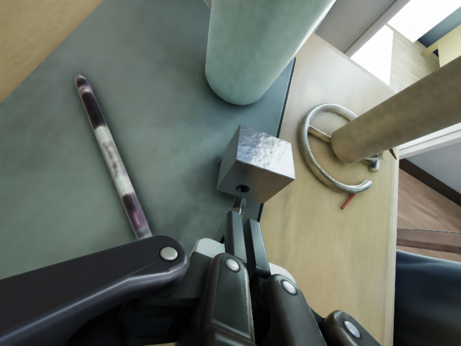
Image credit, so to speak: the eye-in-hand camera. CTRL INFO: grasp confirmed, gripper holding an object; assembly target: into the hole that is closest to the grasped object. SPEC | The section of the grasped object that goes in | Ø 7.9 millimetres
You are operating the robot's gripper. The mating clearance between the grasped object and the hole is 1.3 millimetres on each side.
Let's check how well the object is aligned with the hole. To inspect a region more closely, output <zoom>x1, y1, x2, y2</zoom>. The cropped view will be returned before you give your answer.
<zoom>190, 140, 290, 240</zoom>
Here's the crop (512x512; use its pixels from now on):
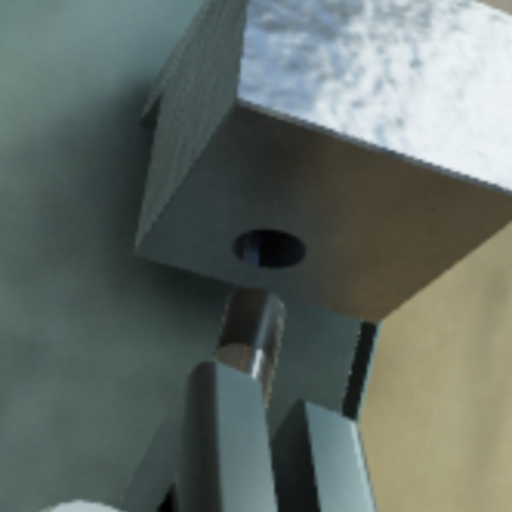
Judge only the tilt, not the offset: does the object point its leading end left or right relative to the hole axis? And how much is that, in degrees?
right, 6 degrees
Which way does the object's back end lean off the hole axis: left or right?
left
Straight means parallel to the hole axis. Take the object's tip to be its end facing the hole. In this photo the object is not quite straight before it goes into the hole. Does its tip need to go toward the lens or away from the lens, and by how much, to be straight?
Toward the lens, 13°
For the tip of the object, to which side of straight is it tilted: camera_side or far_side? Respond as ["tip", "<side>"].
["tip", "far_side"]
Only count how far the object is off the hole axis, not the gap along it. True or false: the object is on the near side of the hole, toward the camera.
True
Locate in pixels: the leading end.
(257, 302)
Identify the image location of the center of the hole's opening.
(269, 249)
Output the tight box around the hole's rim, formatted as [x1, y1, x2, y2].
[231, 229, 307, 268]
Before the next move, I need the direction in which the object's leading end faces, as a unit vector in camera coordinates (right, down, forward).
[0.21, -0.64, 0.74]
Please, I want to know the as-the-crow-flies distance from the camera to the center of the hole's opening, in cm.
13.0 cm
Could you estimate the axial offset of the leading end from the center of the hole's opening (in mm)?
9.3 mm
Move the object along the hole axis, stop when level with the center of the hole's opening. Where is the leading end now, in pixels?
(262, 243)
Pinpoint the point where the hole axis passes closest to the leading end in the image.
(264, 307)
